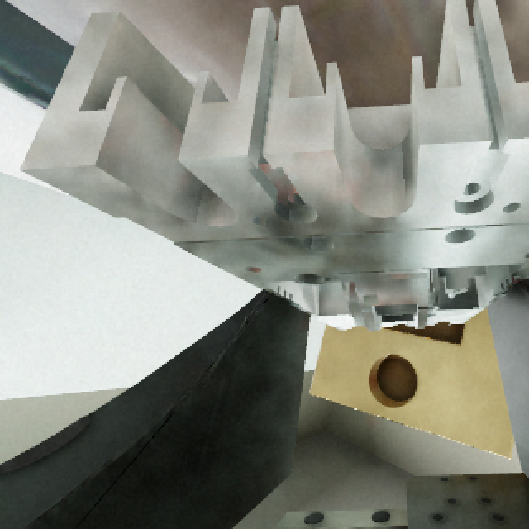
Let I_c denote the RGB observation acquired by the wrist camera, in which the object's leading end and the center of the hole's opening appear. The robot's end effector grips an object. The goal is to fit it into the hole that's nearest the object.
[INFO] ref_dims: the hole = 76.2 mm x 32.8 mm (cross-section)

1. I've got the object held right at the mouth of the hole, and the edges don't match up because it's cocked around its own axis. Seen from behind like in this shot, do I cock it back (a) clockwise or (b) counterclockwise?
a
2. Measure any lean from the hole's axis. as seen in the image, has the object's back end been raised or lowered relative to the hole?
it's been raised.
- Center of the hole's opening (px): x=406, y=308
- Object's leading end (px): x=399, y=301
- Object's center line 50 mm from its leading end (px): x=396, y=274
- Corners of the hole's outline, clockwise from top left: x=360, y=276, x=469, y=293, x=460, y=345, x=350, y=321
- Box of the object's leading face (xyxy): [338, 275, 462, 329]
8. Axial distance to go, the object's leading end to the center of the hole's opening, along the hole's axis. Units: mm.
Hard to tell from nearly end-on: roughly 10 to 28 mm. A side view would settle it.
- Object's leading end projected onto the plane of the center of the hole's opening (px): x=403, y=304
